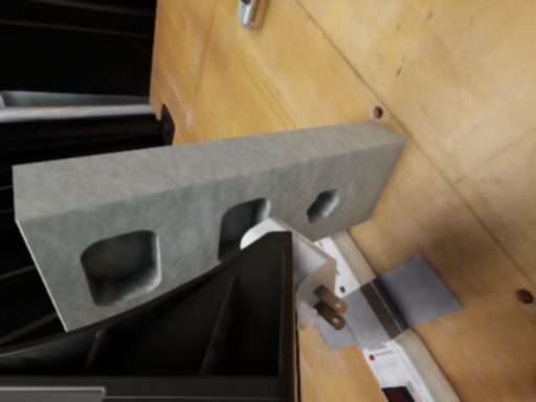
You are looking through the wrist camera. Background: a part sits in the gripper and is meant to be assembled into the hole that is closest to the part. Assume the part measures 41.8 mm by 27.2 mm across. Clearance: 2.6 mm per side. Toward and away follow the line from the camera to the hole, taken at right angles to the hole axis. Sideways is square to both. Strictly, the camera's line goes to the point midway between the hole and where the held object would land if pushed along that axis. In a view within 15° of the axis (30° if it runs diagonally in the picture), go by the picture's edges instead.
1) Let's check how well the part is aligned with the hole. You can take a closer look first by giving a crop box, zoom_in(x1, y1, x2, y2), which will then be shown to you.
zoom_in(160, 162, 400, 402)
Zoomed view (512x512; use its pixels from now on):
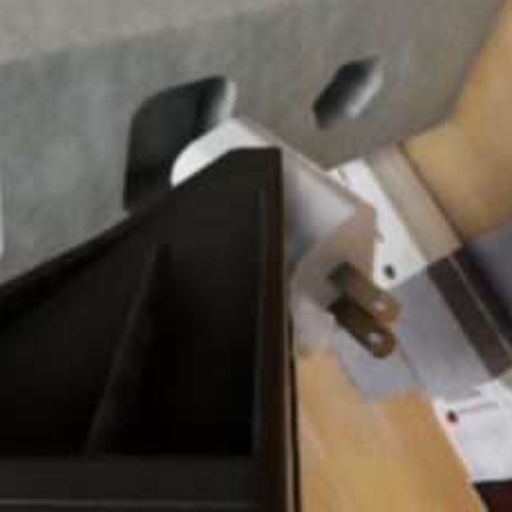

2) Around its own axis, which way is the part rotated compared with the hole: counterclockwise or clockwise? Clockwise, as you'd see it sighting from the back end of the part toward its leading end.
counterclockwise

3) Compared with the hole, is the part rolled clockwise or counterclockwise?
counterclockwise

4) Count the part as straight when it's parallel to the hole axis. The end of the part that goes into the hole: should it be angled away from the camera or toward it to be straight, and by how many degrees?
Toward the camera, 4°

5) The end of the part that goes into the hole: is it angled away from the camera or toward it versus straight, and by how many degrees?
Away from the camera, 4°

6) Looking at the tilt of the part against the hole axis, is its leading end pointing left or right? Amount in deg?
left, 9 degrees

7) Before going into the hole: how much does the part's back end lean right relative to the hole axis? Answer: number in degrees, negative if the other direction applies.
9

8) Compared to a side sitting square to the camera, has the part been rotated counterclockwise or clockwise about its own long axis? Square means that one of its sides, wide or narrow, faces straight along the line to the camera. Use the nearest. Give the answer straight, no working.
clockwise

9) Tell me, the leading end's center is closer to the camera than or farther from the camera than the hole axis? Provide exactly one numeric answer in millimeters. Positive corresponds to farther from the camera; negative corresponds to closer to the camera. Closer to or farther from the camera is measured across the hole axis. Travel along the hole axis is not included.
3.1

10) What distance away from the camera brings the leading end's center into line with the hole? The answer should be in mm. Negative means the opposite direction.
-3.1

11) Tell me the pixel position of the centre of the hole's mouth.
[178, 149]

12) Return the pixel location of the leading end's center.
[219, 188]

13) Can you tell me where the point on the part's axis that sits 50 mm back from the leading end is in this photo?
[364, 311]

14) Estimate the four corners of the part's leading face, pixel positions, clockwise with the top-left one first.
[166, 158], [252, 104], [262, 211], [189, 265]

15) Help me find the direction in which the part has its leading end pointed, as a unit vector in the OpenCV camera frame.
[-0.64, -0.43, 0.64]

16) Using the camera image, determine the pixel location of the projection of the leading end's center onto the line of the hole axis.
[209, 188]

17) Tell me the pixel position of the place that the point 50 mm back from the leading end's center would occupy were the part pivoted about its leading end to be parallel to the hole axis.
[342, 342]

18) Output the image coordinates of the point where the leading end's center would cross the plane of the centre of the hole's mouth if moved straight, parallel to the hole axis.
[189, 149]

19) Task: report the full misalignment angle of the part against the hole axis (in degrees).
10 degrees
